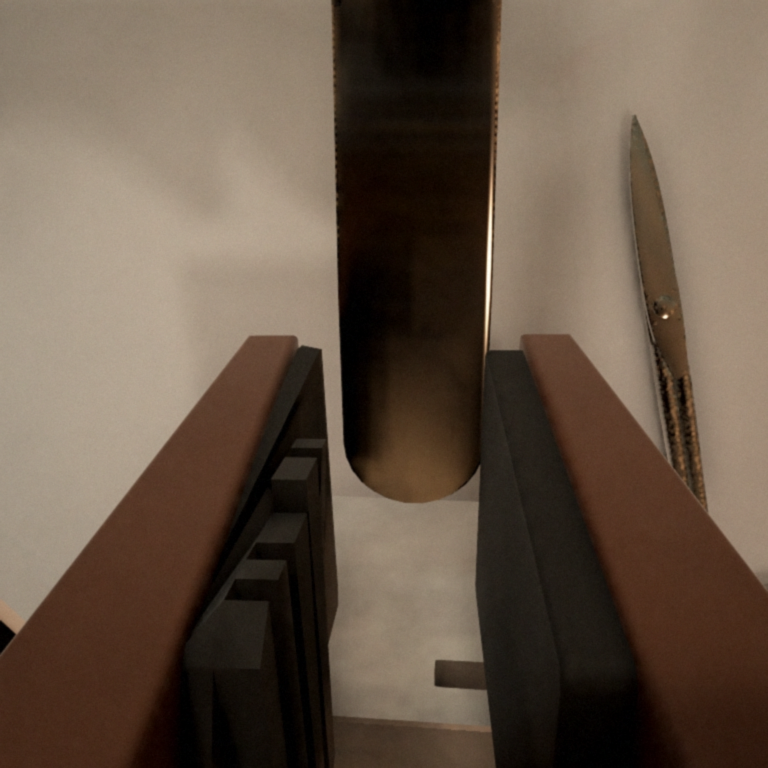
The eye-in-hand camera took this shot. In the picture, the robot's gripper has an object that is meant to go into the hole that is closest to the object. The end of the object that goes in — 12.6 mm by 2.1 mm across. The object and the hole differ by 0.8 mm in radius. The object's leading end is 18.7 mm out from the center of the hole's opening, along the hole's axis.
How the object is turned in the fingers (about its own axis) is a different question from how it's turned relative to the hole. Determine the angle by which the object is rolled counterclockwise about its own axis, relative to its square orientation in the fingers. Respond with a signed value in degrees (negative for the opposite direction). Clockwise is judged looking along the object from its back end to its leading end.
-1
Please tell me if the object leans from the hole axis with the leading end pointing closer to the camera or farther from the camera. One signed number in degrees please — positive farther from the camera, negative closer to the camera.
1
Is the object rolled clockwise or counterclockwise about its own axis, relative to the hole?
Counterclockwise
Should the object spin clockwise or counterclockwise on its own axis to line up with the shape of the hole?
Clockwise
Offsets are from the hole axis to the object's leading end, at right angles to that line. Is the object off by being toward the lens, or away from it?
Away from the lens, 3 mm.
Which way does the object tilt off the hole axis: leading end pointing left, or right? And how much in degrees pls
0°
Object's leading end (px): [413, 496]
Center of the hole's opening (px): [505, 677]
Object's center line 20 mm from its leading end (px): [414, 290]
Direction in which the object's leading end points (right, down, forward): [0.01, 0.90, 0.43]
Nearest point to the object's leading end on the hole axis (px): [516, 519]
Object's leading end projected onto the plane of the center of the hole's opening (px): [413, 650]
